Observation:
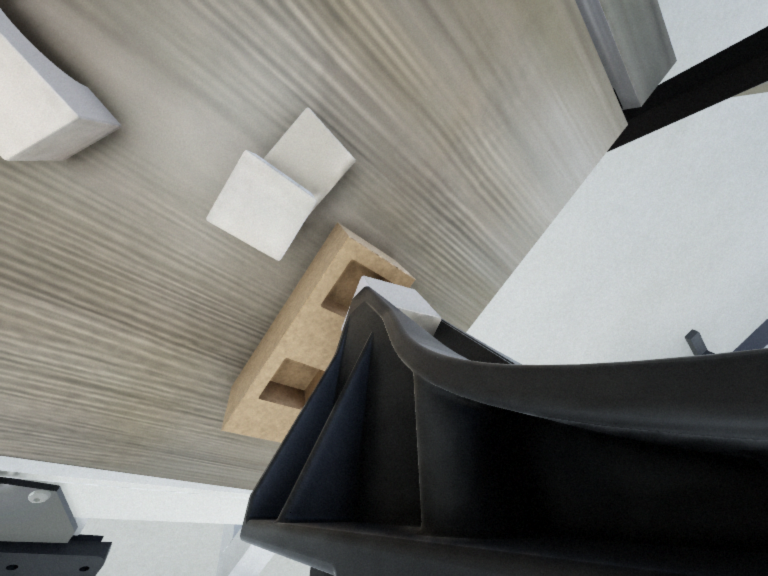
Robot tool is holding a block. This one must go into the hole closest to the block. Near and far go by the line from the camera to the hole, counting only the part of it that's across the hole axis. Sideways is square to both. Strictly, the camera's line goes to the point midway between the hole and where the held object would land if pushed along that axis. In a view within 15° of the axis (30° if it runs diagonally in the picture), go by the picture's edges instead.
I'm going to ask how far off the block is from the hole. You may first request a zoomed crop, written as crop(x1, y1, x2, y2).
crop(290, 210, 450, 370)
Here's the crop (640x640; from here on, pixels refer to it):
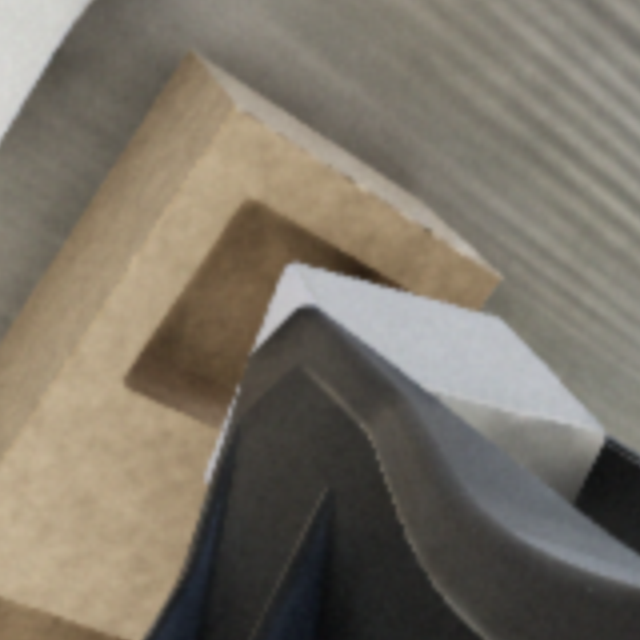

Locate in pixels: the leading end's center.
(355, 398)

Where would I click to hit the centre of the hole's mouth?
(276, 341)

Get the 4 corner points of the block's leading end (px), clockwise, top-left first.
(287, 256), (505, 319), (414, 520), (202, 479)

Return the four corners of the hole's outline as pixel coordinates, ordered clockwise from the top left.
(247, 192), (425, 300), (302, 471), (119, 384)

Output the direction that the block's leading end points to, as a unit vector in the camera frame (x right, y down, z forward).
[-0.28, -0.39, 0.87]

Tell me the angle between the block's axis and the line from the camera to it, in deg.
32

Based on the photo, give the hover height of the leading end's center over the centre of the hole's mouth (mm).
17.9

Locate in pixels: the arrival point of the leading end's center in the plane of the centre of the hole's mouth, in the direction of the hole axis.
(317, 337)

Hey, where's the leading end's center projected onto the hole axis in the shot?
(310, 402)

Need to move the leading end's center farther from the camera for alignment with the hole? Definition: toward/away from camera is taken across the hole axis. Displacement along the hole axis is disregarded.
No

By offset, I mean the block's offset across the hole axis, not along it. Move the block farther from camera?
No

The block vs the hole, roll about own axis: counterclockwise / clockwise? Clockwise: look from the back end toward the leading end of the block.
Counterclockwise

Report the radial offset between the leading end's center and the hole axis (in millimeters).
5.7
